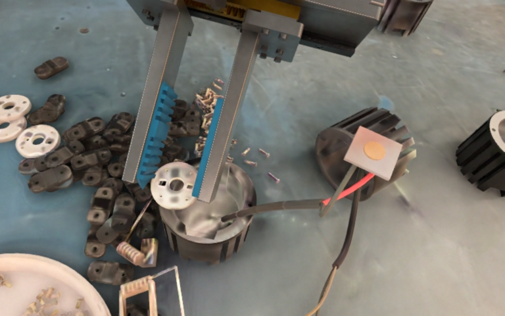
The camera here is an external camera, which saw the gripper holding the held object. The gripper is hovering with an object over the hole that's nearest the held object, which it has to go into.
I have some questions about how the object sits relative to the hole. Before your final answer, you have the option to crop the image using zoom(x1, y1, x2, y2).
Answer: zoom(60, 60, 310, 310)
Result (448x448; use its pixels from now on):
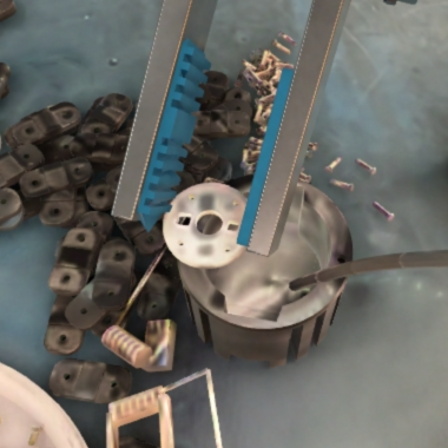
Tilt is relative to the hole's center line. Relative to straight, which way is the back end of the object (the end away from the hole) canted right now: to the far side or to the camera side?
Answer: Camera side
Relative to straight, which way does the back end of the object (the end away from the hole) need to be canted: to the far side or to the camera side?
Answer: Far side
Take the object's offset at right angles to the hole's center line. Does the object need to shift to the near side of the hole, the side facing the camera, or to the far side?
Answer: near
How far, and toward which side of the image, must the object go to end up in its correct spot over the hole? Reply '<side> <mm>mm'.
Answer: right 15.9mm
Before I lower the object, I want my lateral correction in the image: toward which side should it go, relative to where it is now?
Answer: The right.
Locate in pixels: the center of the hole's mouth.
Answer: (266, 245)
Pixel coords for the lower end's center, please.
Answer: (209, 226)
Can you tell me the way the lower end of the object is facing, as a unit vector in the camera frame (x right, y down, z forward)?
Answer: [-0.12, 0.46, 0.88]
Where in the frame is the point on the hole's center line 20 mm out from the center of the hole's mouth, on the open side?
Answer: (268, 211)
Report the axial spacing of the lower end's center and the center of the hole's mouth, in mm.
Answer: 2.8 mm
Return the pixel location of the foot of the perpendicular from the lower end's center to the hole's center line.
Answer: (266, 241)
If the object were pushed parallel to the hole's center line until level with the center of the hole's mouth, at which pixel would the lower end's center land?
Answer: (210, 230)
